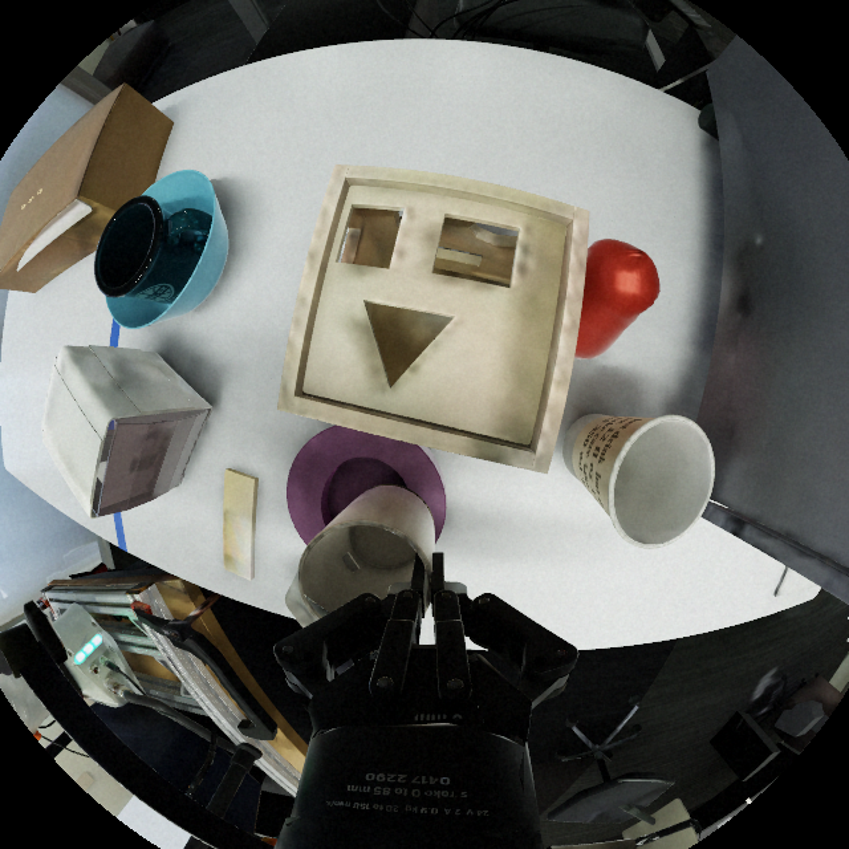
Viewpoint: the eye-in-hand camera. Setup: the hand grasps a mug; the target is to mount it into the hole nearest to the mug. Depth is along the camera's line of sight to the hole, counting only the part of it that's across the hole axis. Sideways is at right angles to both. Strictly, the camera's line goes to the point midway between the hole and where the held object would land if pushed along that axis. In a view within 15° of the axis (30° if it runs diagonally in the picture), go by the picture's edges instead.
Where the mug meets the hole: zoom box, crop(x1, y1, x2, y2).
crop(290, 360, 580, 650)
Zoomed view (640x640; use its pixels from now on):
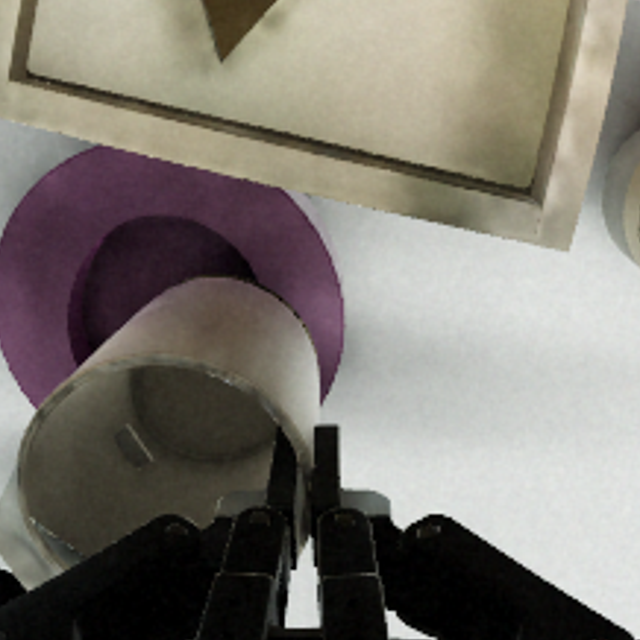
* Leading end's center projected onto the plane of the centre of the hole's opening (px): (216, 370)
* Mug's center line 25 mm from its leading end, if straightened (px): (202, 404)
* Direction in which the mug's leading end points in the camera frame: [0.06, -0.01, 1.00]
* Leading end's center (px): (214, 376)
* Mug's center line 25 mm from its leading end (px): (202, 397)

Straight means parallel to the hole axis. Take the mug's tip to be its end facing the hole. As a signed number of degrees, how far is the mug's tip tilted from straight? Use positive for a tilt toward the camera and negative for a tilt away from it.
-5°

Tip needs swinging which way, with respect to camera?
Toward the camera.
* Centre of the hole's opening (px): (158, 321)

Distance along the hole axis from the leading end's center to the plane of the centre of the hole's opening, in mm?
Unclear at this size: probably 0 to 31 mm. A closer look would settle it.

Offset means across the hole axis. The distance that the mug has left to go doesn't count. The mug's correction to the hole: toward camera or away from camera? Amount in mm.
Toward camera, 7 mm.

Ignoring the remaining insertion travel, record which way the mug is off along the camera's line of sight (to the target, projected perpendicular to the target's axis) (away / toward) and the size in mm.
Away, 7 mm

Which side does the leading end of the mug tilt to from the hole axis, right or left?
Right
